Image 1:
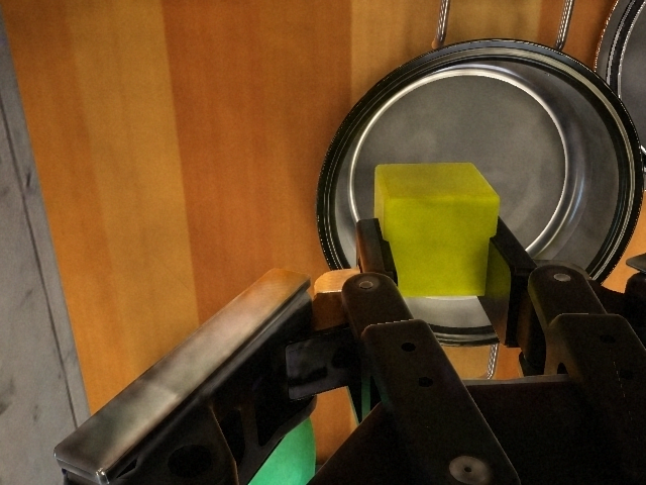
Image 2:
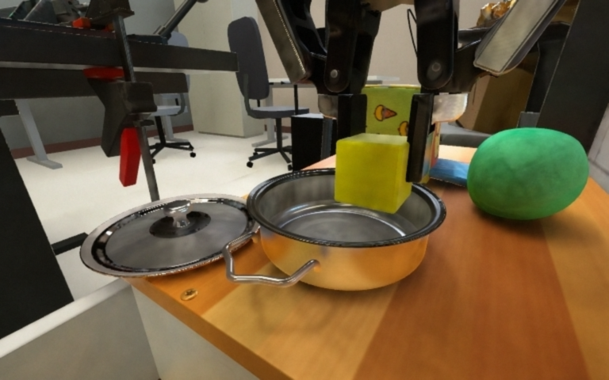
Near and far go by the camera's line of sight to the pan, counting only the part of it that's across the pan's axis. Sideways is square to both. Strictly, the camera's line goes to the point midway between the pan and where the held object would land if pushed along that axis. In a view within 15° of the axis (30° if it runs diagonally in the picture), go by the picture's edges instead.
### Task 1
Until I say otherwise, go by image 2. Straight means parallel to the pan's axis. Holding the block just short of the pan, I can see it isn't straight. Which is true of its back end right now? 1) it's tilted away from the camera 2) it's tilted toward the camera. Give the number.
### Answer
1
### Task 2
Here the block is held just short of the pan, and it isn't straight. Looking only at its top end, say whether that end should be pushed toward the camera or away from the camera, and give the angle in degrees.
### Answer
Toward the camera, 2°
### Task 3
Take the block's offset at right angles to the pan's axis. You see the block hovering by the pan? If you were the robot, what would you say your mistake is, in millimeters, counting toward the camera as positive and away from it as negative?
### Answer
+8 mm
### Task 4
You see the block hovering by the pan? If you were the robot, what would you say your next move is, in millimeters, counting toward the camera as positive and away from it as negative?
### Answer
-8 mm
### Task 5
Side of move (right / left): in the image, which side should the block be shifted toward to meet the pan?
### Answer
Left
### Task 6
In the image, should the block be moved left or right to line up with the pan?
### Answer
Left
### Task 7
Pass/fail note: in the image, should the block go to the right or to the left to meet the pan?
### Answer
To the left
